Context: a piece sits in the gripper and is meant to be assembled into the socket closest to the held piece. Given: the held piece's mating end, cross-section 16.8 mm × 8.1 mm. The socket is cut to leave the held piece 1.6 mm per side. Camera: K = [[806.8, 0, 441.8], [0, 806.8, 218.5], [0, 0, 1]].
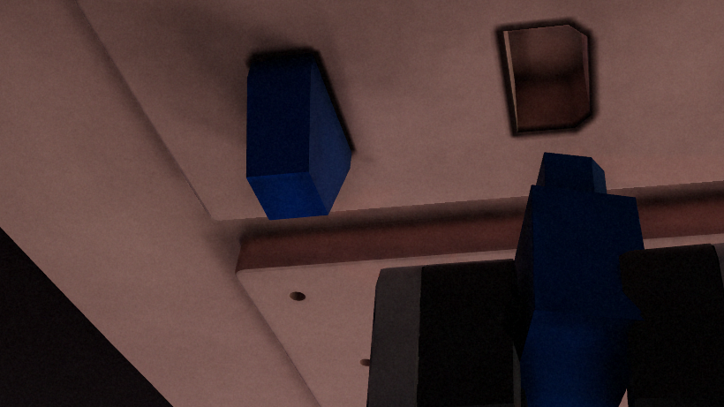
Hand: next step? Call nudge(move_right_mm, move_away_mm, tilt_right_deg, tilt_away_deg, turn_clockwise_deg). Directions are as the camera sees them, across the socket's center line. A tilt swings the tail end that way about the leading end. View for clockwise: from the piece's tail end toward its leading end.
nudge(-0.4, 0.0, 1, 5, -15)
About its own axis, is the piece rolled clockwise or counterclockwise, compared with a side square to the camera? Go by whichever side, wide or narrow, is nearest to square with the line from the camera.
Clockwise
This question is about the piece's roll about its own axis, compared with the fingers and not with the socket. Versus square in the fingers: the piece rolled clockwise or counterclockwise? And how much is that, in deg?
Clockwise, 15°
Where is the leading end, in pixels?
(562, 203)
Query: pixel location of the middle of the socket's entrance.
(549, 82)
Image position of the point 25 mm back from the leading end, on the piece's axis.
(572, 370)
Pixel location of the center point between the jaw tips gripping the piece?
(567, 268)
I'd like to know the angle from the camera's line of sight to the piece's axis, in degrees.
45°
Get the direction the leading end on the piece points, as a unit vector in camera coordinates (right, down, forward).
[0.06, -0.73, 0.69]
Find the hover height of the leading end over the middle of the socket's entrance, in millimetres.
23 mm
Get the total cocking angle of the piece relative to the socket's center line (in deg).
5°
